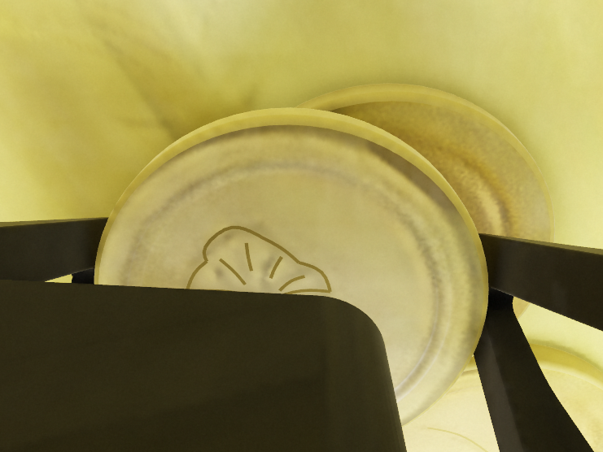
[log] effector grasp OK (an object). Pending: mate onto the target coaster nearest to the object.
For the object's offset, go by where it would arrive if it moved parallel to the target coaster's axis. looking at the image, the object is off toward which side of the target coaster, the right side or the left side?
the left side
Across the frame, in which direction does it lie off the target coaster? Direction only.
left
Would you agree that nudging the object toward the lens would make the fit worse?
Yes
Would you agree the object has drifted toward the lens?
Yes
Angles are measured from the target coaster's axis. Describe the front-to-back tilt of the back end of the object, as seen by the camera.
Leaning toward the camera
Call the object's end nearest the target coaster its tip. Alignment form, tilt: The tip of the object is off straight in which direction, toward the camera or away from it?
The tip is off straight by 6.3° away from the camera.
